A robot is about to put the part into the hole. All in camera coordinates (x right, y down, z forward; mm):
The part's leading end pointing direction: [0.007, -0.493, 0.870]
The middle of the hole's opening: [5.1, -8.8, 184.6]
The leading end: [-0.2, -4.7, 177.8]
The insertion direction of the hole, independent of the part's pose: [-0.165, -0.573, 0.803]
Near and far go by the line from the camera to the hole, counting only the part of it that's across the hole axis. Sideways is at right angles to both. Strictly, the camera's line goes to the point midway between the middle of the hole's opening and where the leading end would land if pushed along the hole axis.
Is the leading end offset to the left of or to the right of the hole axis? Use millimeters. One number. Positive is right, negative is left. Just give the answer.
-6.1
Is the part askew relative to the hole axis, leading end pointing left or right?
Right
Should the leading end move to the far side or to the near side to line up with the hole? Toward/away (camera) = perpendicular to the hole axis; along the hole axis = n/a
Far side
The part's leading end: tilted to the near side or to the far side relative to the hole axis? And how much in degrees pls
8° to the far side
